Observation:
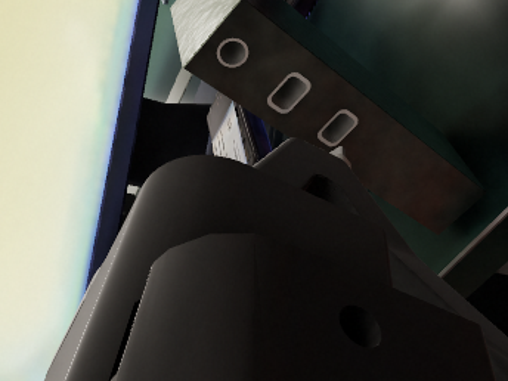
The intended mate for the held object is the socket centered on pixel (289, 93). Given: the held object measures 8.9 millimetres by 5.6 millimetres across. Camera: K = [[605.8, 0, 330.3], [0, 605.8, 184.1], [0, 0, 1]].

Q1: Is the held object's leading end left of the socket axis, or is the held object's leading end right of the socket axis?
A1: Right
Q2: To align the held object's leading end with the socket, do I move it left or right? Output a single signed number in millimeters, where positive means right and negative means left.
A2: -3.5
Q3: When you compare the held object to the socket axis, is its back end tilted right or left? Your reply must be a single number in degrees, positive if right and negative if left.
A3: -14
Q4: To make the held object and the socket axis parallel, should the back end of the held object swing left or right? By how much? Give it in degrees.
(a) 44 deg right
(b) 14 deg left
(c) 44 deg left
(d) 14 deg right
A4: d
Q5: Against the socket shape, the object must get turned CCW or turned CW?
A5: CCW
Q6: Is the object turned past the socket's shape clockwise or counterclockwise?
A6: clockwise
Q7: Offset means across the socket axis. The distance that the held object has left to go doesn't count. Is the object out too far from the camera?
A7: Yes
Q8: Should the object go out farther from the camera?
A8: No
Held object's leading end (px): [332, 153]
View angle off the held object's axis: 32 deg
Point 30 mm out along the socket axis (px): [318, 157]
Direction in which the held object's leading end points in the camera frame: [0.01, -0.58, 0.82]
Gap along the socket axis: 22.5 mm
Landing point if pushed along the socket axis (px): [309, 107]
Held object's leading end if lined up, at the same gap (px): [310, 139]
